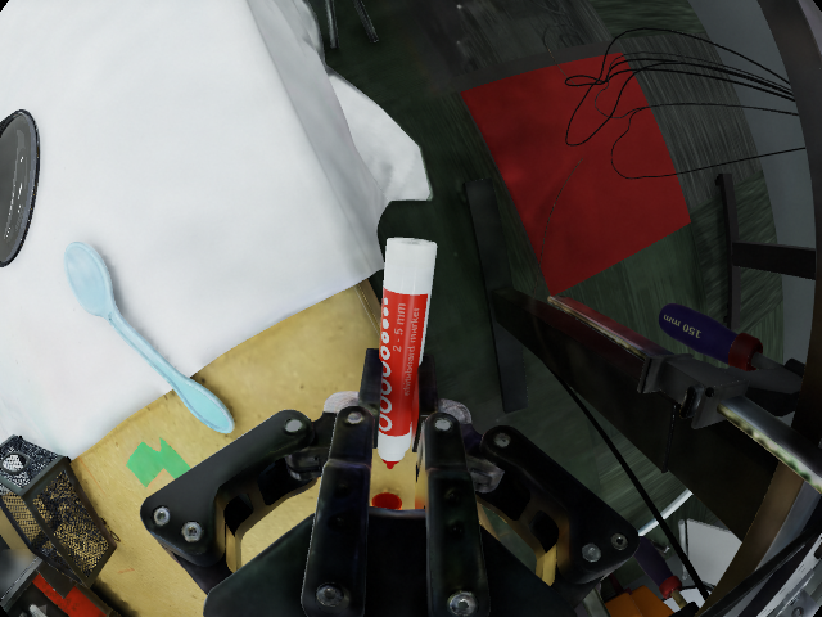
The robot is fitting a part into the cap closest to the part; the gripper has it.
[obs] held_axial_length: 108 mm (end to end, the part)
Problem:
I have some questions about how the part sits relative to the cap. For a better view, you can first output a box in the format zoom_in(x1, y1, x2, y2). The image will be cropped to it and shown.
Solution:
zoom_in(270, 410, 450, 590)
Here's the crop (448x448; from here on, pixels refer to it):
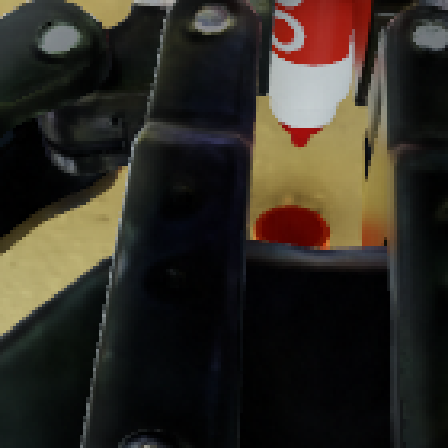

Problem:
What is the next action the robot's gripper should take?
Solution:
Swing the part's tail end 7° to the far side, pivoting on its leading end. Move the part 4.0 mm to the far side. Then slide it straight in.
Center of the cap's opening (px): x=292, y=228
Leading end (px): x=299, y=142
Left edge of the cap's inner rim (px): x=260, y=226
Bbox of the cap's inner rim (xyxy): [260, 208, 323, 249]
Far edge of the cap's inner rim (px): x=293, y=209
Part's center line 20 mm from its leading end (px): x=307, y=66
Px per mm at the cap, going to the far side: 3.0
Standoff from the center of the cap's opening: 27.7 mm
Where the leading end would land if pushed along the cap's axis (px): x=292, y=241
